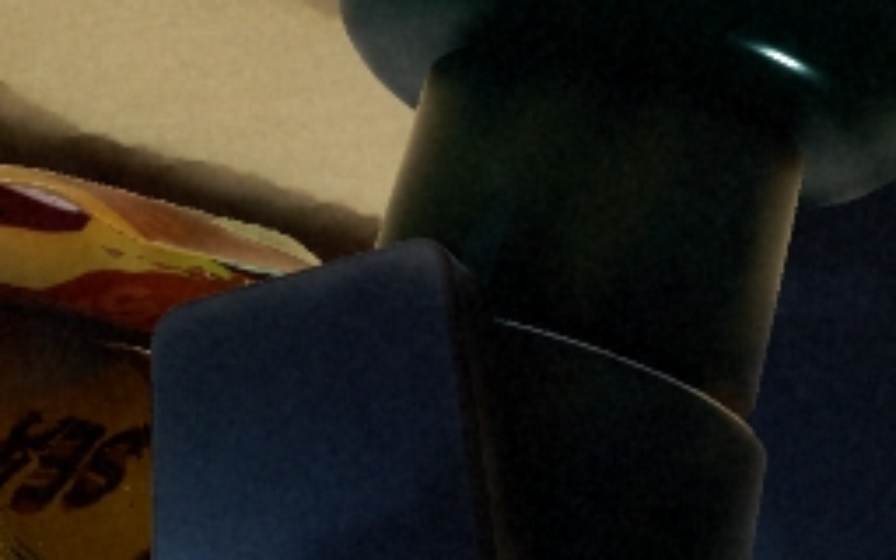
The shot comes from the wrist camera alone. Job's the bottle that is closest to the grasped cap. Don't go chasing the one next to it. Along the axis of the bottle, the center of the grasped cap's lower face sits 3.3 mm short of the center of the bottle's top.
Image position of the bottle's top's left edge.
(356, 304)
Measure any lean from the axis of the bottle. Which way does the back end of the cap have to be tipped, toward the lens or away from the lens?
Away from the lens
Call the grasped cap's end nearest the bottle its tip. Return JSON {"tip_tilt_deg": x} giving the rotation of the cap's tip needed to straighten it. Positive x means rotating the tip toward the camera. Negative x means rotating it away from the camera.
{"tip_tilt_deg": 4}
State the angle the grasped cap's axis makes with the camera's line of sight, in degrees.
77
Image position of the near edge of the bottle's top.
(565, 316)
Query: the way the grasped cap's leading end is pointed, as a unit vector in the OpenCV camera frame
[0.27, -0.88, 0.40]
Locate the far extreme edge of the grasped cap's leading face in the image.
(494, 440)
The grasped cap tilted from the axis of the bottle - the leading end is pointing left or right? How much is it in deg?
1 degree left
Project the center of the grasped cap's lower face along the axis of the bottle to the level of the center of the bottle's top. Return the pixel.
(516, 348)
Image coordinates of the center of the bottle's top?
(551, 359)
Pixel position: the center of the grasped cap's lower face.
(505, 390)
